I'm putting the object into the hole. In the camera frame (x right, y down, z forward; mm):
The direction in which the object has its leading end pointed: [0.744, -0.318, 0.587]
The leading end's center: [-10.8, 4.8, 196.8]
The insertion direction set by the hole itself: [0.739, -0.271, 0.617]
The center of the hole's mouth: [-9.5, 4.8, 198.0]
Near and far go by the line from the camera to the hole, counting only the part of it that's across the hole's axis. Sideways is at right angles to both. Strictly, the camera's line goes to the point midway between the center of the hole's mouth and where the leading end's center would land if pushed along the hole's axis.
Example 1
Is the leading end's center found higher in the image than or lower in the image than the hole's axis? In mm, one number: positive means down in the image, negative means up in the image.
-0.5
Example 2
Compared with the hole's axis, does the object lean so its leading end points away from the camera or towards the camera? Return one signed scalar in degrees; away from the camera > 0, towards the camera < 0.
-2
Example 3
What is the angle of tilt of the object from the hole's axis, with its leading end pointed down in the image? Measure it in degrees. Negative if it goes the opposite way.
-2
